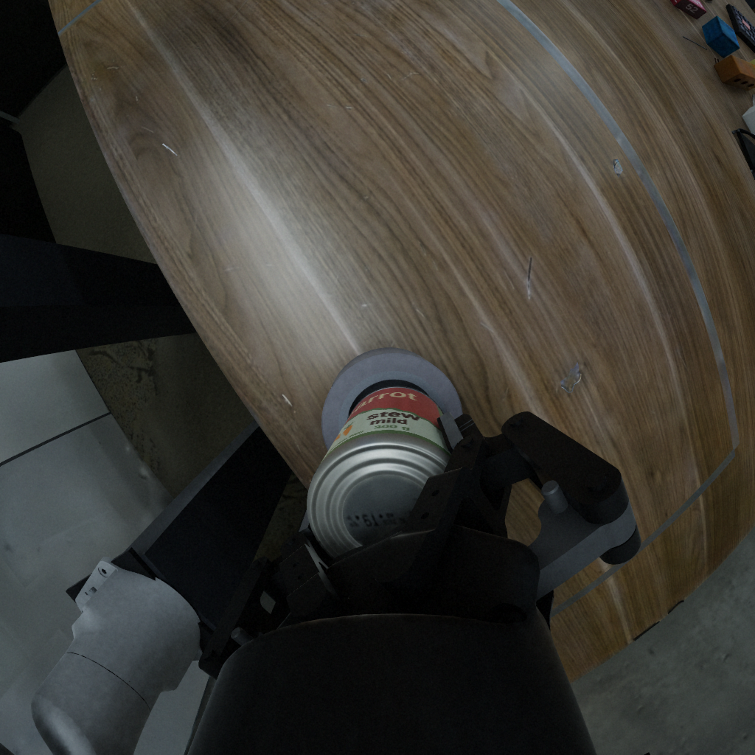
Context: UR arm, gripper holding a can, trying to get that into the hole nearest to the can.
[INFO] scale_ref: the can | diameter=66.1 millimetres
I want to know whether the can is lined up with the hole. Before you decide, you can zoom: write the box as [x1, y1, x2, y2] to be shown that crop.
[270, 340, 520, 590]
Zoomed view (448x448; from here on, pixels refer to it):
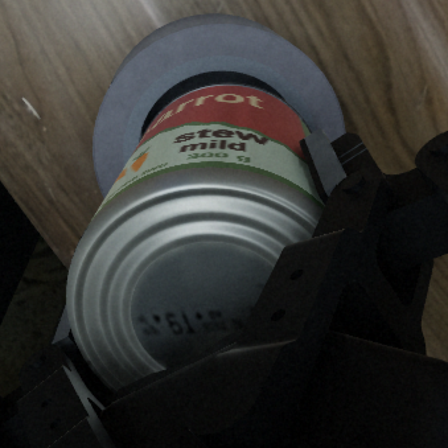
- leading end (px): (228, 174)
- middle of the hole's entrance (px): (221, 152)
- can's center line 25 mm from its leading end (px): (225, 197)
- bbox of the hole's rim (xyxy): [138, 70, 302, 228]
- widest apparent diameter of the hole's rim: 165 px
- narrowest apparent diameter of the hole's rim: 157 px
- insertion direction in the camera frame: [-0.03, -0.16, 0.99]
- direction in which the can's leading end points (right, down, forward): [0.08, -0.15, 0.99]
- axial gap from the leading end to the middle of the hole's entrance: 36 mm

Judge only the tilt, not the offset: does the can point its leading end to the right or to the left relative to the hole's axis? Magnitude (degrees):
right, 6.3°

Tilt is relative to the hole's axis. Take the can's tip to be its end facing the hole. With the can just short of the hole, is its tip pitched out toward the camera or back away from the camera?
Back away from the camera

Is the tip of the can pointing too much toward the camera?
No

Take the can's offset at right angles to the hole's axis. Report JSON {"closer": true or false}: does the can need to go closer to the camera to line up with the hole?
{"closer": false}

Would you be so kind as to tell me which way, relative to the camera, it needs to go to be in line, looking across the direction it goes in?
Away from the camera
